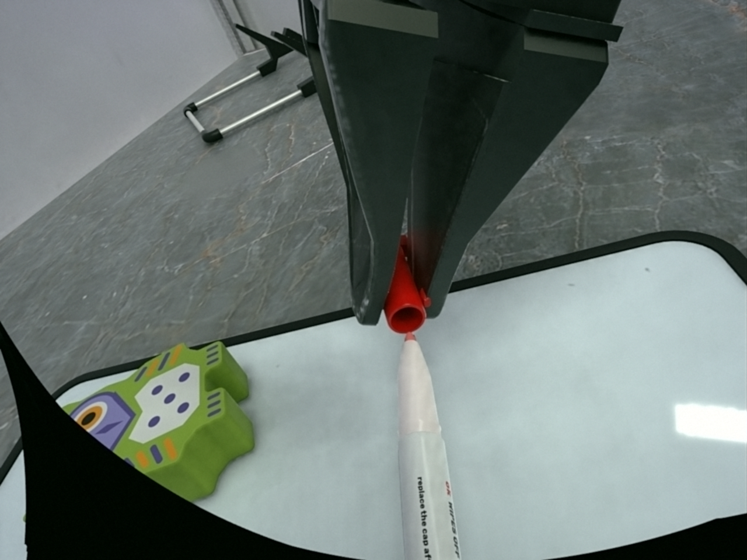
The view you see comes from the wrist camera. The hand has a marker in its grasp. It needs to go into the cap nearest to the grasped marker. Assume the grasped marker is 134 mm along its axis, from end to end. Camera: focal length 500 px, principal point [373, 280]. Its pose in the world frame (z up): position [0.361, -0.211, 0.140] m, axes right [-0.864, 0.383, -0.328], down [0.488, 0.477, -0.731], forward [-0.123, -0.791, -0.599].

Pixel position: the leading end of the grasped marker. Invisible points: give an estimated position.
[409, 333]
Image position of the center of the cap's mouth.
[406, 319]
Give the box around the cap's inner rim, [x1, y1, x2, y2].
[390, 306, 423, 331]
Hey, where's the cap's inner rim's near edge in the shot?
[403, 307]
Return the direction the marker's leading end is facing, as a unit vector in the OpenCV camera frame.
[-0.02, -0.64, 0.77]
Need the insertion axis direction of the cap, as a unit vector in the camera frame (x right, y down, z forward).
[-0.17, -0.59, 0.79]
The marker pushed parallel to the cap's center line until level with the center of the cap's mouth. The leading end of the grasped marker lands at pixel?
[406, 324]
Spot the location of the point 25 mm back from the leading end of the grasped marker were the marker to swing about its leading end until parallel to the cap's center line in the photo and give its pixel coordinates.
[434, 408]
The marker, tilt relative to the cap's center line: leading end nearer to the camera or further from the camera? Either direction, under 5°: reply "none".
none
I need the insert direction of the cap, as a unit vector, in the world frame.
[-0.24, -0.97, 0.02]
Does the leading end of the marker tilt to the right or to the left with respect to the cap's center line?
right
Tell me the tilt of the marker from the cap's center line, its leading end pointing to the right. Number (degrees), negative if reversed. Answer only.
9
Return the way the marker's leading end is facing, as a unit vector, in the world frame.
[-0.39, -0.92, 0.02]
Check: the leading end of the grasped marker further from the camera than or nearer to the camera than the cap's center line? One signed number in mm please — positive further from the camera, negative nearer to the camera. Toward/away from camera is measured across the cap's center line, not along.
2
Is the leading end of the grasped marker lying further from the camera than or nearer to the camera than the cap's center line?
further
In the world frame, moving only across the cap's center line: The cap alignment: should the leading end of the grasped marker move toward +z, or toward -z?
+z
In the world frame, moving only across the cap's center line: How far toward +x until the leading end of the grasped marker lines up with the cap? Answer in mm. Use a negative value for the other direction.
-1
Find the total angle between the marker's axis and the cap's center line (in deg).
9°
